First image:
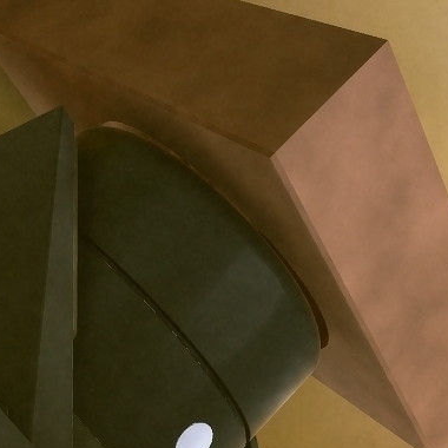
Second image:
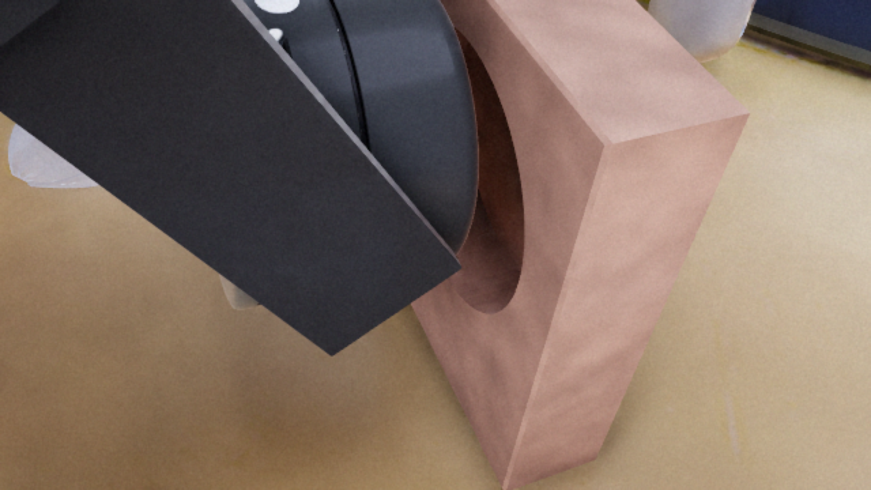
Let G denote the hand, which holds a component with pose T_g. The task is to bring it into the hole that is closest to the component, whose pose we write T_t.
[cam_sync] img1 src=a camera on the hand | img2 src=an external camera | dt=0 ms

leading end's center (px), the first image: [201, 240]
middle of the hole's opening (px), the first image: [207, 236]
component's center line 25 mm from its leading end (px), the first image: [97, 343]
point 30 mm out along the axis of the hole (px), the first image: [89, 354]
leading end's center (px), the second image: [425, 121]
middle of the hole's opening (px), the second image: [454, 170]
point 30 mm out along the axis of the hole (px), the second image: [301, 204]
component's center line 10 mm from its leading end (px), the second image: [374, 128]
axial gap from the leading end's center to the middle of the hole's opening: 3.6 mm
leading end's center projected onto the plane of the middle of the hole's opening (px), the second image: [443, 118]
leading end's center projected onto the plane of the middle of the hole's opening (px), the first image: [216, 226]
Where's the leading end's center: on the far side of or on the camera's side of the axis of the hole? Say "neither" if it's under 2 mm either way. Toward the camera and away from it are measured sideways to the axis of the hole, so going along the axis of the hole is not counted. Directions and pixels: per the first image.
camera's side
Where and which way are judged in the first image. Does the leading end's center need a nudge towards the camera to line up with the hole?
no
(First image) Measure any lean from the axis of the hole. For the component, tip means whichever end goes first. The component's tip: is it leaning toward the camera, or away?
away
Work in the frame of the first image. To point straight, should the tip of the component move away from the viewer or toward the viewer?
toward
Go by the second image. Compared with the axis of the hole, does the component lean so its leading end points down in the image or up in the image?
down
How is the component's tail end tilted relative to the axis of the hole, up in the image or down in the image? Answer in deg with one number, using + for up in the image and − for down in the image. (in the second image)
3
